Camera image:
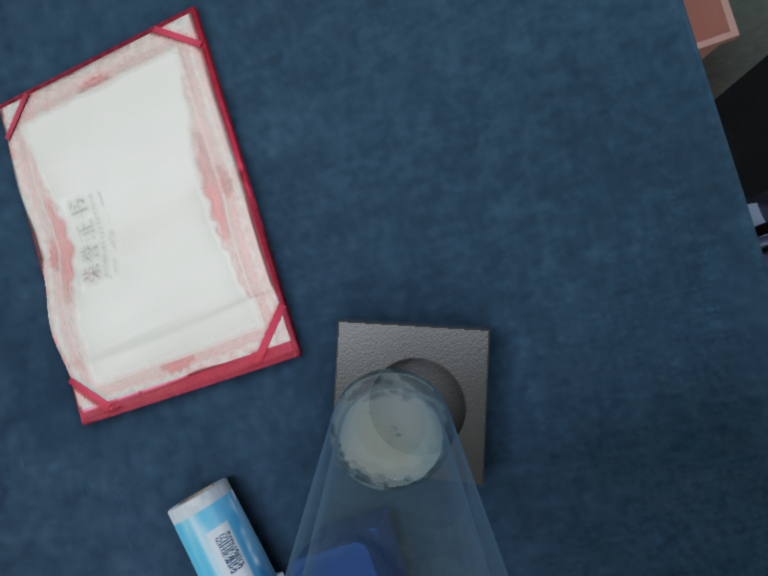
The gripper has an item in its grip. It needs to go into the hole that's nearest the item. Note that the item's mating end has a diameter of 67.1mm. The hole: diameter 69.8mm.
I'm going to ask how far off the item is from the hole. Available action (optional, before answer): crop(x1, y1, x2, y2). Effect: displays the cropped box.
crop(230, 266, 540, 576)
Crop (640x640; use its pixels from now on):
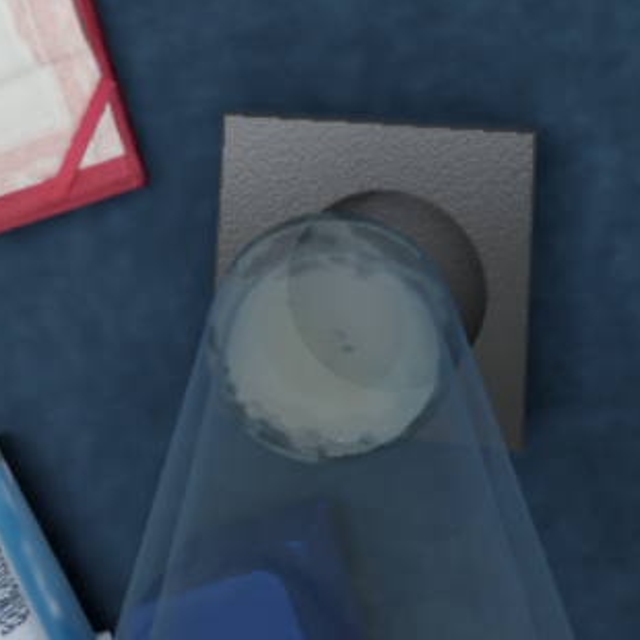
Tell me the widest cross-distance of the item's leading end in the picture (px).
242
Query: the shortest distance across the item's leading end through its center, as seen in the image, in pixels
231
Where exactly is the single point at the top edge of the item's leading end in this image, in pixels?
(332, 210)
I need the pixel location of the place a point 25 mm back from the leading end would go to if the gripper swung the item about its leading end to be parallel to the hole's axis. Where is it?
(313, 355)
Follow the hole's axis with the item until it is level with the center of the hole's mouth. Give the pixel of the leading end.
(372, 271)
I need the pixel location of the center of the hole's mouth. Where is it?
(384, 290)
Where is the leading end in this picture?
(332, 328)
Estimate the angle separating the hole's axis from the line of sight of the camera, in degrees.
15
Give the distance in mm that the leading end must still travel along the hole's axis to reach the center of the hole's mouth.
Hard to tell from nearly end-on: about 54 to 89 mm. A look from the side would help.
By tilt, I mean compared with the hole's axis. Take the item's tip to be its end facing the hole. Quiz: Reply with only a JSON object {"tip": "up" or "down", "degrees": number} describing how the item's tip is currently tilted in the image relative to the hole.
{"tip": "up", "degrees": 8}
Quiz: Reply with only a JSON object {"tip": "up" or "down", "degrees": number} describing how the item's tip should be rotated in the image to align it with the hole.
{"tip": "down", "degrees": 8}
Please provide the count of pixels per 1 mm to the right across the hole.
2.9
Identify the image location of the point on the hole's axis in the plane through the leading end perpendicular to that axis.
(348, 352)
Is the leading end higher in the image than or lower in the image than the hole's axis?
Higher
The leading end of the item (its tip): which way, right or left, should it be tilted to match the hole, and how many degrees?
Right, 12°
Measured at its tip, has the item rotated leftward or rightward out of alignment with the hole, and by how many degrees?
Leftward, 12°
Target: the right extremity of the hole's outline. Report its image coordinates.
(486, 295)
